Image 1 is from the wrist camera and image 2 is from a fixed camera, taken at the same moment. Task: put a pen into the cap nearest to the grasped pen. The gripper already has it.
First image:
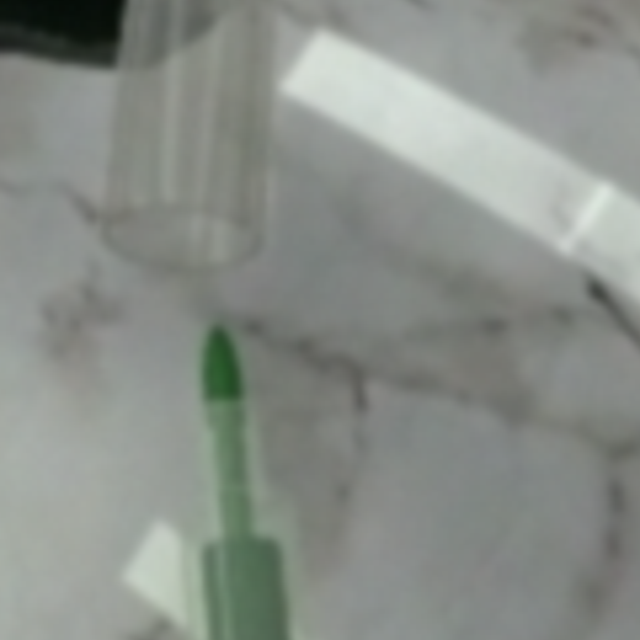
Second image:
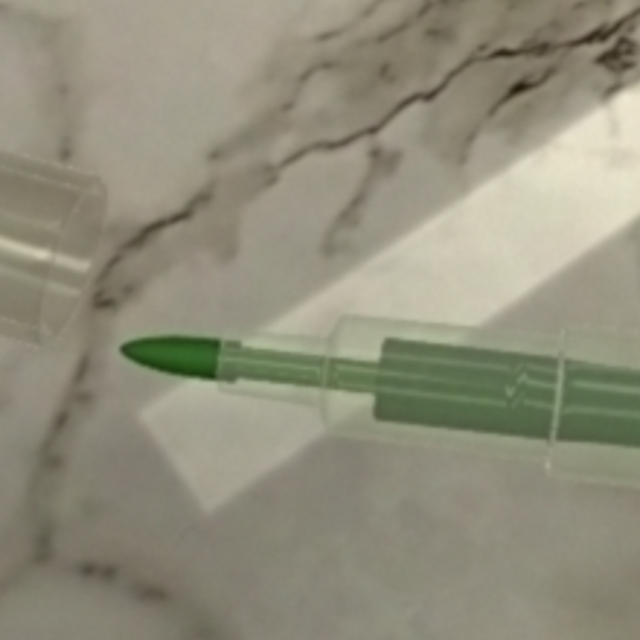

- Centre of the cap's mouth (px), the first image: (182, 239)
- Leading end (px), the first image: (216, 324)
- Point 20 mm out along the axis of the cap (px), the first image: (160, 549)
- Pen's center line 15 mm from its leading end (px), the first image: (238, 533)
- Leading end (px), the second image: (118, 348)
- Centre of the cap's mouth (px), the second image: (73, 262)
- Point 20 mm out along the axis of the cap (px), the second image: (407, 359)
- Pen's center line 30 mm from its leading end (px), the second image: (603, 404)
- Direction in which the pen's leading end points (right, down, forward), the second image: [-0.99, -0.12, -0.08]
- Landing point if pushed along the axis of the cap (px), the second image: (81, 337)
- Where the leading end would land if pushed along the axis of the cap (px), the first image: (218, 292)
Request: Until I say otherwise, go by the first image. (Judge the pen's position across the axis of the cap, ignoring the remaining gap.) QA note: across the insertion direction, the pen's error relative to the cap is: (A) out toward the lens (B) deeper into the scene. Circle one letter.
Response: B
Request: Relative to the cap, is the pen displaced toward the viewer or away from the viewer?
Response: Away from the viewer
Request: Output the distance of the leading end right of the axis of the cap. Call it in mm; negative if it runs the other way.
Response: +2.6
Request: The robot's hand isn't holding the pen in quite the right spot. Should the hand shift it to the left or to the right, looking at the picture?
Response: It should shift it to the left.
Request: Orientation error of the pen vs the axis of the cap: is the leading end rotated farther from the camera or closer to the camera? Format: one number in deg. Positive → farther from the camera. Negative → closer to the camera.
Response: +5
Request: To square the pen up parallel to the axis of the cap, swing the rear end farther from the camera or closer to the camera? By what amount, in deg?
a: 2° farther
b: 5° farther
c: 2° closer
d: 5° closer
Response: b
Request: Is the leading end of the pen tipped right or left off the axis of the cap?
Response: Left
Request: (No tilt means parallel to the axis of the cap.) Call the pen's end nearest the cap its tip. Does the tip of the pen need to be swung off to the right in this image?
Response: Yes.
